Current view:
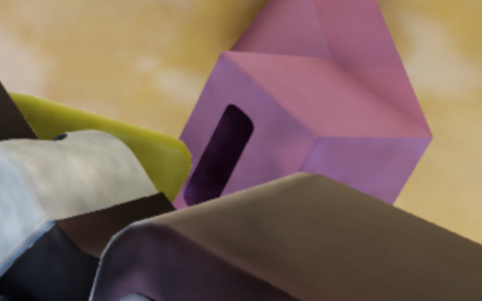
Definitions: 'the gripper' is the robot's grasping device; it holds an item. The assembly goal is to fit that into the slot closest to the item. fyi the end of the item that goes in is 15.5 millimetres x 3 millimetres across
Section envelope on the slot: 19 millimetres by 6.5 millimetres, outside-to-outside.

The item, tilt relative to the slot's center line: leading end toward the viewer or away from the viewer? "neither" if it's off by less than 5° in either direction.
neither
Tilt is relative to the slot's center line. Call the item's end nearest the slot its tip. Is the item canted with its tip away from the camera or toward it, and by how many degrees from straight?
Tip toward the camera, 2°
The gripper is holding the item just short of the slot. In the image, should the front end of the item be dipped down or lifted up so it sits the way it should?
up
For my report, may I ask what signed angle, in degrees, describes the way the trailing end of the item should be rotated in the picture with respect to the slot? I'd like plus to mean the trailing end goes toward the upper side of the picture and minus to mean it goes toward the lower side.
-11°
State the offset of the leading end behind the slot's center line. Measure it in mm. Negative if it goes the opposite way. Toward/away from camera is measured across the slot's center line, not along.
-2.3
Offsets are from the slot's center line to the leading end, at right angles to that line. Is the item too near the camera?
Yes
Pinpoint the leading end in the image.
(177, 185)
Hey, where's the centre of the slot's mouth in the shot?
(217, 162)
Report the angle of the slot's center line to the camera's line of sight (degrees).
44
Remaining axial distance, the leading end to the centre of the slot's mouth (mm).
10.8 mm
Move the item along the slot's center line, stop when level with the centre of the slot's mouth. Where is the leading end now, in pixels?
(230, 184)
